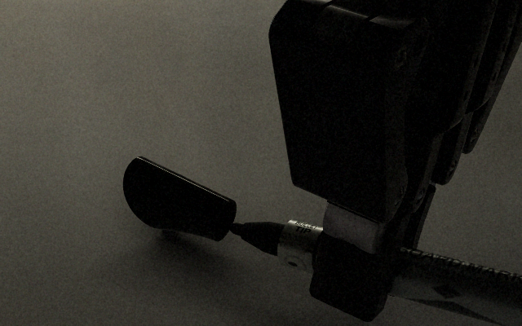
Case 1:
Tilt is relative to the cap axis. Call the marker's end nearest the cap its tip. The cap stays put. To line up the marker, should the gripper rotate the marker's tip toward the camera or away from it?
Rotate the tip 8.7° toward the camera.

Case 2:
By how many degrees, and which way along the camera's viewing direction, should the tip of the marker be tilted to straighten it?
8.7° toward the camera

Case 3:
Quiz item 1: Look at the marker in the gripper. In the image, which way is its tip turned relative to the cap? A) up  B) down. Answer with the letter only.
B

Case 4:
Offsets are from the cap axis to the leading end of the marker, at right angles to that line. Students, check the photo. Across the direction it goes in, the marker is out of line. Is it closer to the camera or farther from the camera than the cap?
Closer

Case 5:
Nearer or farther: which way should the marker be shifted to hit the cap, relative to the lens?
Farther

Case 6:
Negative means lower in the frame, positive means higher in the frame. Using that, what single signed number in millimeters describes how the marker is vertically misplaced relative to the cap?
-1.3 mm
